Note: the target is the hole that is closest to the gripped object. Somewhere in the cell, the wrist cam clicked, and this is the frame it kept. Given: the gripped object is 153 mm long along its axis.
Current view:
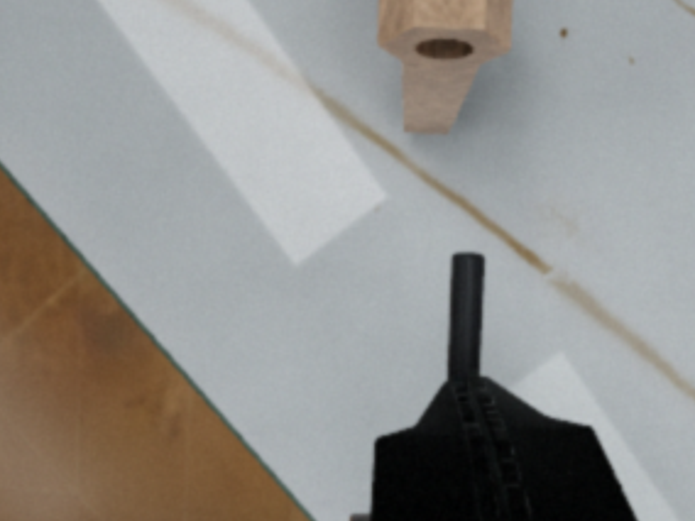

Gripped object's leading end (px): (468, 253)
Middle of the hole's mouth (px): (444, 49)
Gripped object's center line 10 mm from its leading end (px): (465, 312)
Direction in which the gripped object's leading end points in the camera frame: [0.03, -0.98, -0.19]
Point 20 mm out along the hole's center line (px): (440, 179)
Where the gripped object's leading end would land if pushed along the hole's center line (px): (475, 52)

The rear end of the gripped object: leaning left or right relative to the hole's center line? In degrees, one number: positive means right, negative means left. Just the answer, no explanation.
0

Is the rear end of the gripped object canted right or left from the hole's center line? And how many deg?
0 degrees

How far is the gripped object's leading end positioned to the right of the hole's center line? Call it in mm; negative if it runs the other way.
5

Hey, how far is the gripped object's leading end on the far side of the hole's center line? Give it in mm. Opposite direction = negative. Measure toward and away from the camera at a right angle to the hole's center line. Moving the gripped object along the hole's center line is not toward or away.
1

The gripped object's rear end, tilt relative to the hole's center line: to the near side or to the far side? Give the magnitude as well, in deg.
1 degree to the far side
